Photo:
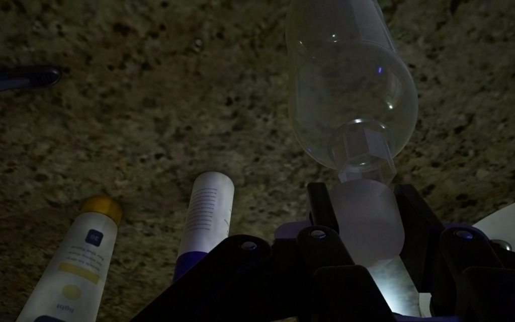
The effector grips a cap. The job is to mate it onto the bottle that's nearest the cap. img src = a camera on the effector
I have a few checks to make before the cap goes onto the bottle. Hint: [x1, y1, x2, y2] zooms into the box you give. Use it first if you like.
[290, 140, 440, 290]
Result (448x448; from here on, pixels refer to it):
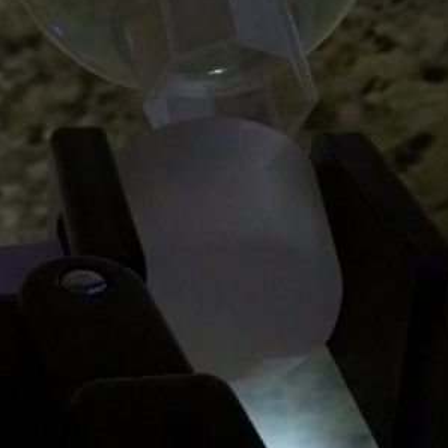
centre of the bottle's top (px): [230, 103]
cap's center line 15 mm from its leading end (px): [220, 291]
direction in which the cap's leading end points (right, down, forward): [0.04, -0.62, 0.78]
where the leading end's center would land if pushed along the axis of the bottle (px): [186, 120]

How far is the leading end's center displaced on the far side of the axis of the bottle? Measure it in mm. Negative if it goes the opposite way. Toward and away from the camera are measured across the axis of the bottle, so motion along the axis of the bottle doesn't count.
+1.3

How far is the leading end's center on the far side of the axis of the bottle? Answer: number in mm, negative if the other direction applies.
+1.3
